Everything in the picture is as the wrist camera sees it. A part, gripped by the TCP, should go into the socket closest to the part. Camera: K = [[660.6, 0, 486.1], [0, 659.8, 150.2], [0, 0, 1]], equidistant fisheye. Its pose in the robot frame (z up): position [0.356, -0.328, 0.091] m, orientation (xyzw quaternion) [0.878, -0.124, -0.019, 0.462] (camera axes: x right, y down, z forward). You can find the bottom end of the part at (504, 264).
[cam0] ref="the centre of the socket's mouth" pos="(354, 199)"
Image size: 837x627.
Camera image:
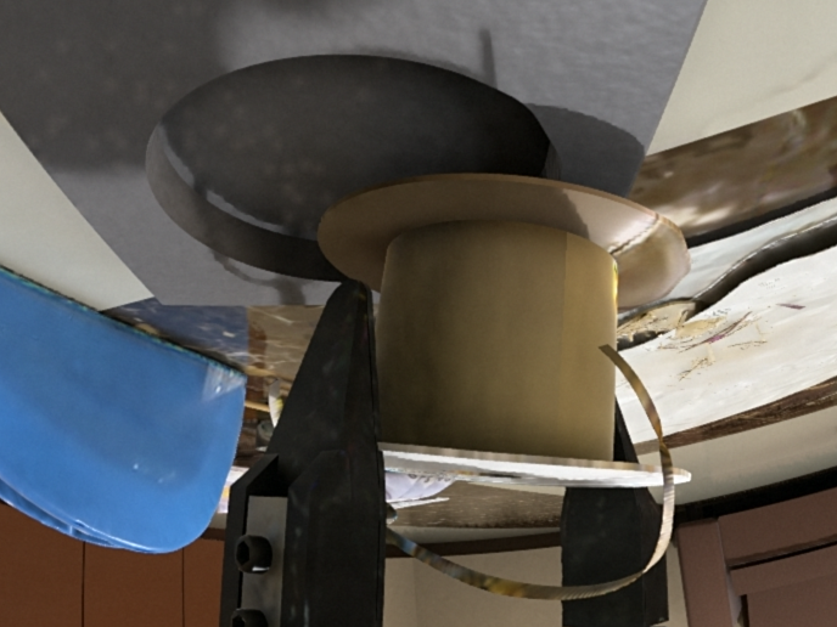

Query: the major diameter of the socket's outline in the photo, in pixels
414 px
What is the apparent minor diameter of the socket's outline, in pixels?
228 px
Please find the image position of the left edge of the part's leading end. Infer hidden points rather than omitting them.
(320, 243)
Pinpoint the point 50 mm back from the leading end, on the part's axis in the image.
(482, 512)
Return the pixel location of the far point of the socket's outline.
(374, 284)
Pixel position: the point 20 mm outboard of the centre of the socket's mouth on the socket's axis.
(352, 296)
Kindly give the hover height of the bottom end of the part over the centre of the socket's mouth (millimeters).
8 mm
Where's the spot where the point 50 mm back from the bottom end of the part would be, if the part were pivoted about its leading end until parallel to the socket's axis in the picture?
(530, 511)
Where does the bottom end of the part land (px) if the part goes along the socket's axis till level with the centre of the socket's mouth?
(500, 228)
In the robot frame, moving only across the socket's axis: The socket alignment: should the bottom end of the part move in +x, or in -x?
-x
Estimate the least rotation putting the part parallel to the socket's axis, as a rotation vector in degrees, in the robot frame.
[-2, 10, 0]
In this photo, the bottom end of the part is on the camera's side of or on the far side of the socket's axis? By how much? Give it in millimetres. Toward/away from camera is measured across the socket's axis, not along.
Far side, 14 mm
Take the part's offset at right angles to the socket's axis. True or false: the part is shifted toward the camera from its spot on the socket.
False
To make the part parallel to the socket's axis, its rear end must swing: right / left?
Right
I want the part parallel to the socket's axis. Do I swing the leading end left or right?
Left
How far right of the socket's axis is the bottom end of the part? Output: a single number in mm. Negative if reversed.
29
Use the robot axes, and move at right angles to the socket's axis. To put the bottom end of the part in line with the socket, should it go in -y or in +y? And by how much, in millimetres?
+y, 22 mm
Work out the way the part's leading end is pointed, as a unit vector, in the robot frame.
[0.18, 0.03, -0.98]
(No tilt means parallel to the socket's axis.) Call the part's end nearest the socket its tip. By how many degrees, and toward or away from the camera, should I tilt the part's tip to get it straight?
4.6 degrees, away from the camera.
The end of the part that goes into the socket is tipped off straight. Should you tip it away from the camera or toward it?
away
